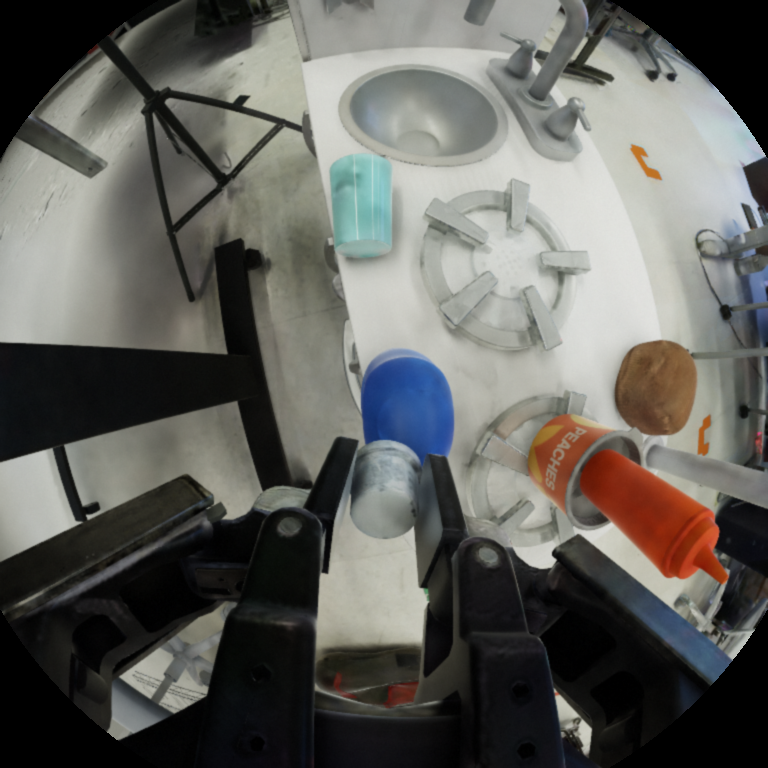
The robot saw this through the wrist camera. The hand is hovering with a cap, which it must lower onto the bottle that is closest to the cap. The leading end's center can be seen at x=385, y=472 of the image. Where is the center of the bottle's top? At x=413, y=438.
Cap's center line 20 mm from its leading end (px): x=384, y=506
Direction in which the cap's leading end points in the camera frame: [0.02, -0.23, 0.97]
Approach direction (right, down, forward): [-0.01, -0.05, 1.00]
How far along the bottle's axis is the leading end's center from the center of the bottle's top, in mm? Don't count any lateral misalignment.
Hard to tell from nearly end-on: probably 1 to 13 mm. A side view would settle it.
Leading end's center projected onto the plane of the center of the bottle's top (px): x=385, y=464
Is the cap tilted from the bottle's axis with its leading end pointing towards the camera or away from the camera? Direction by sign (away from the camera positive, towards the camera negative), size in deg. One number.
-10.2
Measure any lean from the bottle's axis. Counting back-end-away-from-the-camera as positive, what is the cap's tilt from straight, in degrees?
10.2 degrees
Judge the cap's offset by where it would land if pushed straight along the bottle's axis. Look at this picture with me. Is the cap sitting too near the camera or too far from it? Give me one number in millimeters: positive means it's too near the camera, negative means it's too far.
-7 mm
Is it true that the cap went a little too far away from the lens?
Yes
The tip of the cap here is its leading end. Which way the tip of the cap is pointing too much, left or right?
It points too much to the right.
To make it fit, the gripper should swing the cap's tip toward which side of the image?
Left
